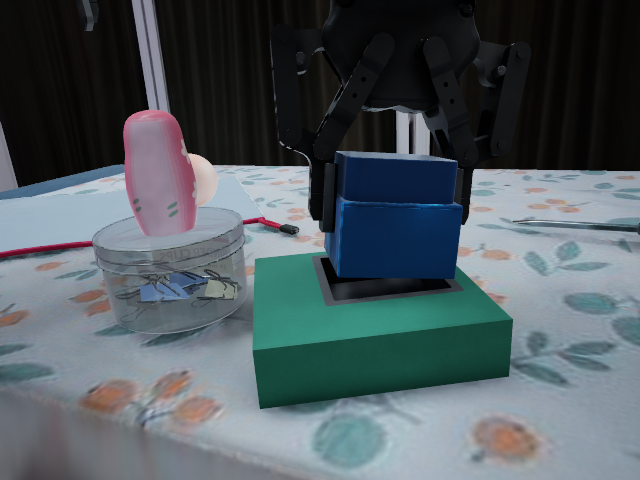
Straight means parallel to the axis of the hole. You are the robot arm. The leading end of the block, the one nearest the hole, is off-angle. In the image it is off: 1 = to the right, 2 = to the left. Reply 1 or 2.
2
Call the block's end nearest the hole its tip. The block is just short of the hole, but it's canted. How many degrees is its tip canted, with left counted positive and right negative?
+6°
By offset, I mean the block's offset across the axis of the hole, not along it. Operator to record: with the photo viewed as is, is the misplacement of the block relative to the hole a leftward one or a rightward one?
Rightward
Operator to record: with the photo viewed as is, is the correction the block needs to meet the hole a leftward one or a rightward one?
Leftward
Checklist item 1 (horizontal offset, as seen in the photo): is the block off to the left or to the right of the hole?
Right
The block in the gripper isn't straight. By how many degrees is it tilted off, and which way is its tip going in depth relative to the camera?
6°, tip toward the camera
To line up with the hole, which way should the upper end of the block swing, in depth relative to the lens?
Toward the lens
